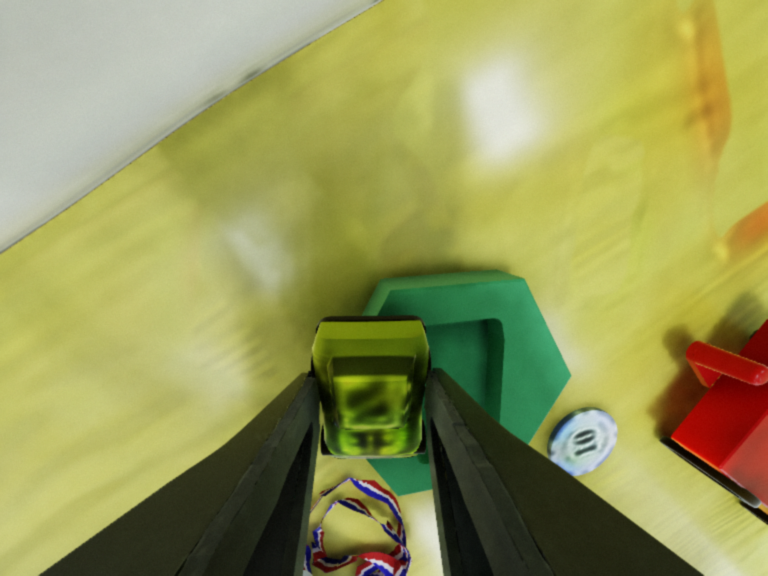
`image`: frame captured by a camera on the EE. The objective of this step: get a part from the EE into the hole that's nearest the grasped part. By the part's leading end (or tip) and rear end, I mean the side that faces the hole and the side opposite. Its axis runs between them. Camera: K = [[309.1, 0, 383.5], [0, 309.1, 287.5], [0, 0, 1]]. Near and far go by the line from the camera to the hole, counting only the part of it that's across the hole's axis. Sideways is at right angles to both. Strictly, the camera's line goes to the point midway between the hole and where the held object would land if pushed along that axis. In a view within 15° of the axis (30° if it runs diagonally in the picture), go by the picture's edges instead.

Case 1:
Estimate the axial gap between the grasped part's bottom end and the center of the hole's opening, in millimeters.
8.0

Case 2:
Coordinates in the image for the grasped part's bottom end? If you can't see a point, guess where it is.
(373, 389)

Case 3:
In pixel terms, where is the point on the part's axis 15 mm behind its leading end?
(372, 425)

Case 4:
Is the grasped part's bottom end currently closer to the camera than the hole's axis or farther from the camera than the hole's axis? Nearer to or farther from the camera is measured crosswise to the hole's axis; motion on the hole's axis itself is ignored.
closer

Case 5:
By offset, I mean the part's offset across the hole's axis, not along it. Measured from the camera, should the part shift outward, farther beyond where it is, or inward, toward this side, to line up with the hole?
Outward

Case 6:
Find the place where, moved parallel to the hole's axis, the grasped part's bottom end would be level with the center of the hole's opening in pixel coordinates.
(369, 377)

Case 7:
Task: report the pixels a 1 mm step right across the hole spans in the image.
2.6

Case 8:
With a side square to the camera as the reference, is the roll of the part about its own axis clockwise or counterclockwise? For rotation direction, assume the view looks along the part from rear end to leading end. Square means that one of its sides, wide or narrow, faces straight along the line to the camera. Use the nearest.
counterclockwise

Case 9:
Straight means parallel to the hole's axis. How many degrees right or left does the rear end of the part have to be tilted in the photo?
13° right.

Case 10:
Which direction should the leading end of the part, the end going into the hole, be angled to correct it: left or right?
left

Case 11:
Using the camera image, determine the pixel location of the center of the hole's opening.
(458, 394)

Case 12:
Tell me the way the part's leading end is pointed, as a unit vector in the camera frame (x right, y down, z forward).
[-0.02, -0.40, 0.92]

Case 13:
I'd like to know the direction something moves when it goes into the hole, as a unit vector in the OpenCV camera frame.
[-0.19, -0.23, 0.95]

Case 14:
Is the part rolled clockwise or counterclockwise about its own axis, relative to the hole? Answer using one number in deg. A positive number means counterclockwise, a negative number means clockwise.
-1

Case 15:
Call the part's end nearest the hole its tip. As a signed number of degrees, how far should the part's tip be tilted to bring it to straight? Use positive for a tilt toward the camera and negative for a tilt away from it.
-5°

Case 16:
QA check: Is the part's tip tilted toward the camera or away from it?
The tip is tilted 5° toward the camera.

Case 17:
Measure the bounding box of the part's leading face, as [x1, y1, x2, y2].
[313, 313, 428, 450]

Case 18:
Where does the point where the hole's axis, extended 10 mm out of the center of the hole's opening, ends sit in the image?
(470, 409)
